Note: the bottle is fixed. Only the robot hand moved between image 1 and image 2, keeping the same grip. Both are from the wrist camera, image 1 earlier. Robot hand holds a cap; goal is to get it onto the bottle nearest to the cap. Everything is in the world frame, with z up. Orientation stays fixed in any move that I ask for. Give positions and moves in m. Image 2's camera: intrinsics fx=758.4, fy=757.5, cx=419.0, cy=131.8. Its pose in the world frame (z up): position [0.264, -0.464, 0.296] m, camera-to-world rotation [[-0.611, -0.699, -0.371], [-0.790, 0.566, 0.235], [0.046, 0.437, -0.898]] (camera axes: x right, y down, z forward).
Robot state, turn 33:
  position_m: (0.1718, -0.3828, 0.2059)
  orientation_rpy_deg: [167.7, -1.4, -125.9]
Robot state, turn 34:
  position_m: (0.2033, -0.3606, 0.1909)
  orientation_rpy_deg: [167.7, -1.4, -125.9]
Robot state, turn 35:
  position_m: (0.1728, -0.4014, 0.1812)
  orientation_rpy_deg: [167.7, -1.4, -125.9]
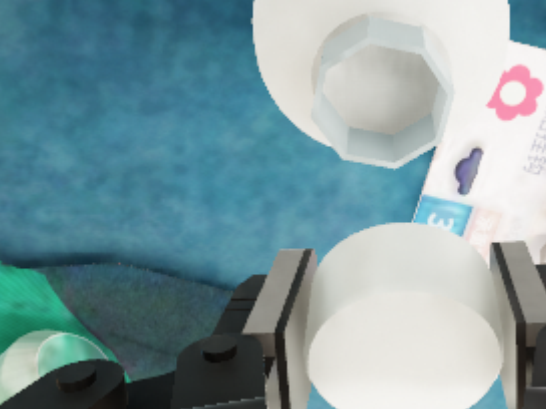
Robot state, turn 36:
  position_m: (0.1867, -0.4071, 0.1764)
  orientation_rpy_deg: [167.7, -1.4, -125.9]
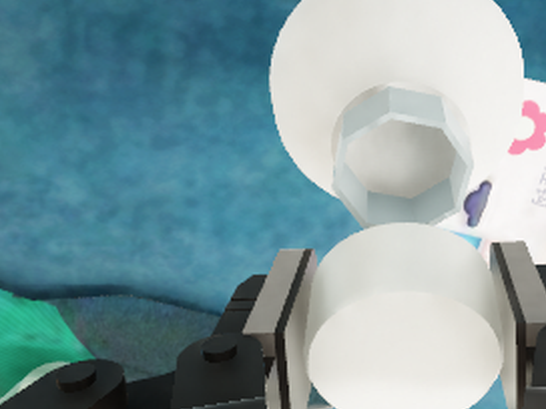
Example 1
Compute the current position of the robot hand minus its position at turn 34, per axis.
(-0.0166, -0.0465, -0.0145)
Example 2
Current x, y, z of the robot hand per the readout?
(0.1867, -0.4071, 0.1764)
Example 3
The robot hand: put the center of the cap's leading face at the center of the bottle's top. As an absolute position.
(0.1987, -0.4170, 0.1566)
